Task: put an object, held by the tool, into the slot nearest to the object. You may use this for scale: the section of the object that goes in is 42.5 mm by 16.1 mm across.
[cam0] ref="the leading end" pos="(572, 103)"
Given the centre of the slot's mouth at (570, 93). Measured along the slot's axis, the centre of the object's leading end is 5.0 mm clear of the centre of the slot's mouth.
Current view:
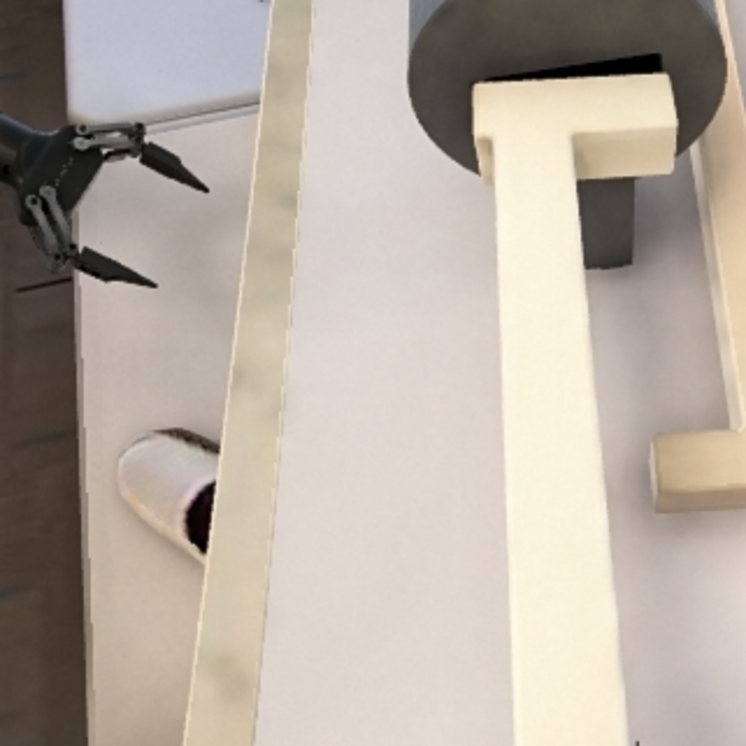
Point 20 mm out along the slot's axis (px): (576, 161)
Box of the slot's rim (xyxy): [467, 51, 666, 132]
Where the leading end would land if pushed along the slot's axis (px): (571, 86)
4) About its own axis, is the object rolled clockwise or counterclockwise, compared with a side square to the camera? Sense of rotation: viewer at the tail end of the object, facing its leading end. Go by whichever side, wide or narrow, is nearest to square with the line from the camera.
Clockwise
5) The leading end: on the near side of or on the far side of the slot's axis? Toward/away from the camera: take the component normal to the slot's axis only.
Near side
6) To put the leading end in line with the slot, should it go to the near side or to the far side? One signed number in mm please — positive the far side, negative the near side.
2.1
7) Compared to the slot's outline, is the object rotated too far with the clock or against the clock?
with
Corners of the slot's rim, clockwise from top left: (467, 81), (661, 51), (666, 105), (485, 132)
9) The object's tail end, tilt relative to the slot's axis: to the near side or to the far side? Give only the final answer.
Near side
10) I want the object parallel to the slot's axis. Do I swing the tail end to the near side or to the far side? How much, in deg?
2° to the far side
